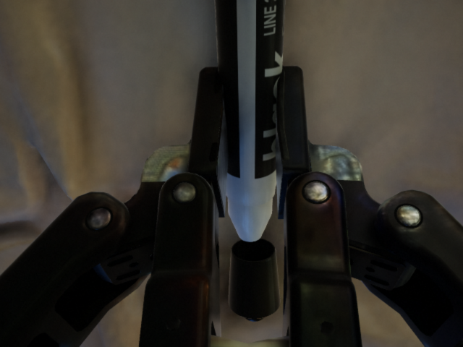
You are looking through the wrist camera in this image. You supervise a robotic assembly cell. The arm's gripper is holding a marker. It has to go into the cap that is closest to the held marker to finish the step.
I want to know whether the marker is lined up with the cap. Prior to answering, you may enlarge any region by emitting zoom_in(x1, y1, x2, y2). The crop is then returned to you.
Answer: zoom_in(130, 70, 330, 270)
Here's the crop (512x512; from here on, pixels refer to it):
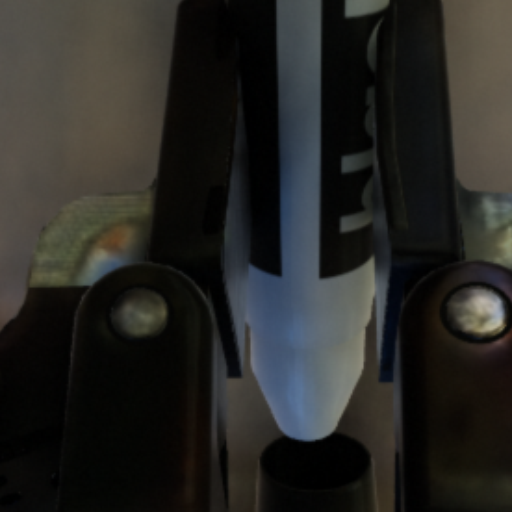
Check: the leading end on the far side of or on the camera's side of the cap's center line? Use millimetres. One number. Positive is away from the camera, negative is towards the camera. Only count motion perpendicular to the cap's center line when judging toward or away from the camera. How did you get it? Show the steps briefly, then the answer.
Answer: Leading end at (307, 420), cap at (315, 459)
Gap along the axis ≈ 8.0 mm
Pushed straight in, it lands at (308, 471)
Its miss has a component of 11.4 px towards the camera
Scale that way ≈ 4.1 px/mm
Offset = 11.4 / 4.1 = 2.8 mm
So: -2.8
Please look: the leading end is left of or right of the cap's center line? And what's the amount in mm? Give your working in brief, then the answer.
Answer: Leading end at (307, 420), cap at (315, 459)
Gap along the axis ≈ 8.0 mm
Pushed straight in, it lands at (308, 471)
Its miss has a component of 7.3 px left
Scale that way ≈ 7.33 px/mm
Offset = 7.3 / 7.33 = 1.0 mm
So: Left, 1.0 mm
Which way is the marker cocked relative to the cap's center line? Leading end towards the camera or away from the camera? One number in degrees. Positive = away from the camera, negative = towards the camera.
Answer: +10
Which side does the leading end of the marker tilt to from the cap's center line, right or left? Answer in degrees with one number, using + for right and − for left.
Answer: -1
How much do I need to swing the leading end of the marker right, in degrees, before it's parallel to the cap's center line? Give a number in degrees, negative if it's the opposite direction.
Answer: +1
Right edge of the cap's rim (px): (369, 459)
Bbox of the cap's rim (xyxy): [262, 431, 368, 490]
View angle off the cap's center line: 57°
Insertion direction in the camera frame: [0.04, 0.91, 0.40]
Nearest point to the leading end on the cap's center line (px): (314, 409)
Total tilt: 10°
